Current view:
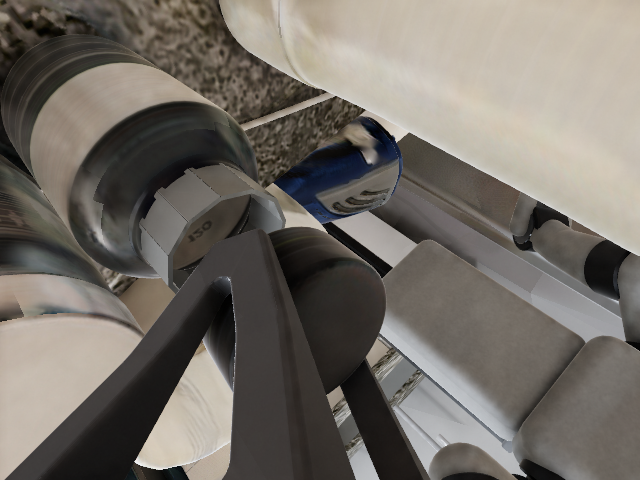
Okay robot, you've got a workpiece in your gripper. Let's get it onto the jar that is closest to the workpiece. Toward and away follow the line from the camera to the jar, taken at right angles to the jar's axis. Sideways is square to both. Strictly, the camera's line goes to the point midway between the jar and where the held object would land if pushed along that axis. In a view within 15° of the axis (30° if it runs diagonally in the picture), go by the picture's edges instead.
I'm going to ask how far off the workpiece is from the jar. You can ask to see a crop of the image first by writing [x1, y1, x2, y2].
[90, 150, 360, 420]
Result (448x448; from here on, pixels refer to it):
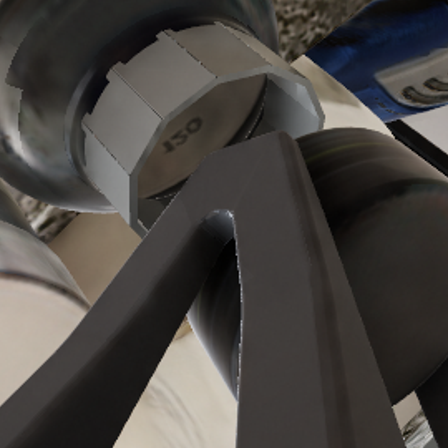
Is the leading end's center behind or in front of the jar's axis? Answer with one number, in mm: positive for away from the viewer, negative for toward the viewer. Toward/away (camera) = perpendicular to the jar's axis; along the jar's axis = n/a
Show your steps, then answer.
Leading end at (313, 248), jar at (234, 167)
Gap along the axis ≈ 20.0 mm
Pushed straight on, it lands at (247, 184)
Its miss has a component of 20.6 px away from the viewer
Scale that way ≈ 3.49 px/mm
Offset = 20.6 / 3.49 = 5.9 mm
Answer: 5.9
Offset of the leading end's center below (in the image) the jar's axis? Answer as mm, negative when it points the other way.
0.6
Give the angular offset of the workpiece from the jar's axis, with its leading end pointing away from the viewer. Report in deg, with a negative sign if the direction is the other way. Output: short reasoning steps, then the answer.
If it were straight, the workpiece would be seen about 59° from end-on
It's seen about 46° from end-on
Its back end leans 59 - 46 = 13° toward the viewer, so its leading end points away from the viewer
Answer: 13
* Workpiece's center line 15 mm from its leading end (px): (359, 299)
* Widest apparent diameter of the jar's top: 230 px
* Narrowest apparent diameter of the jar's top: 149 px
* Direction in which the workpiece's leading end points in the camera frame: [-0.55, -0.44, 0.71]
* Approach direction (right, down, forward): [-0.66, -0.52, 0.53]
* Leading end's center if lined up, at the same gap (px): (302, 233)
